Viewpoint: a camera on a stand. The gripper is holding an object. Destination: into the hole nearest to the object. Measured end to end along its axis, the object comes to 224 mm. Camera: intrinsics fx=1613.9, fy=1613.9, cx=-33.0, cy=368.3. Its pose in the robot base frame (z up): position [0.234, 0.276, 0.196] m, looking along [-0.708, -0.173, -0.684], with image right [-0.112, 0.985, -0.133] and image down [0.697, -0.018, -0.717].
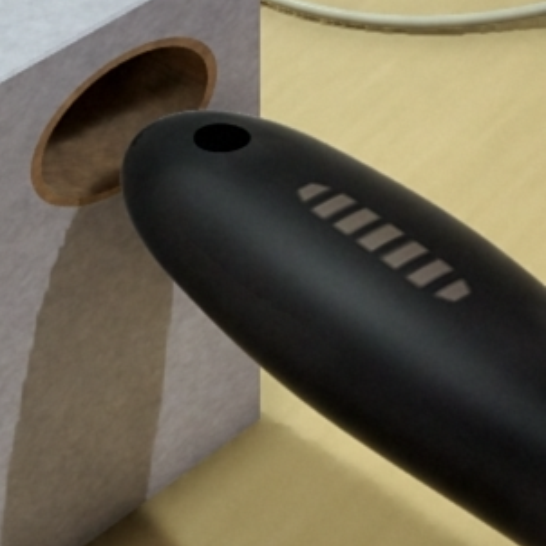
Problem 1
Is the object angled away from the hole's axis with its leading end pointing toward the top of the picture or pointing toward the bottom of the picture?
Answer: Up
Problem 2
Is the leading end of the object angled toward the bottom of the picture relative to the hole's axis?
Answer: No
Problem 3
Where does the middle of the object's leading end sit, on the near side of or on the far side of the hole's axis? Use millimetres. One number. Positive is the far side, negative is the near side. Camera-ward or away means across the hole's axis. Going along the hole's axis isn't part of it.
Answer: 0.5
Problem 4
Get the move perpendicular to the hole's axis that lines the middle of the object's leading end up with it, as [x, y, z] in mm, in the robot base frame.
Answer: [0.3, -0.3, 0.3]
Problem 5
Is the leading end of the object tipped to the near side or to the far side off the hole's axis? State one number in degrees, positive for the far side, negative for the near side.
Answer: 3
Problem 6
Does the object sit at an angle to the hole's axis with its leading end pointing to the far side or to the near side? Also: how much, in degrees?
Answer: Far side, 3°
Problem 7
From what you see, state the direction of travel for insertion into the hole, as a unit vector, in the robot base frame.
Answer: [-0.71, -0.71, 0.00]
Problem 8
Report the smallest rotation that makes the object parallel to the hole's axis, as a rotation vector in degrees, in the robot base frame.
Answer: [1, -1, 6]
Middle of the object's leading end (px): (149, 134)
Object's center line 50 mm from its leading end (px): (432, 342)
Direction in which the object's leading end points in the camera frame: [-0.54, -0.55, 0.64]
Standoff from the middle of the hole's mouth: 3.7 mm
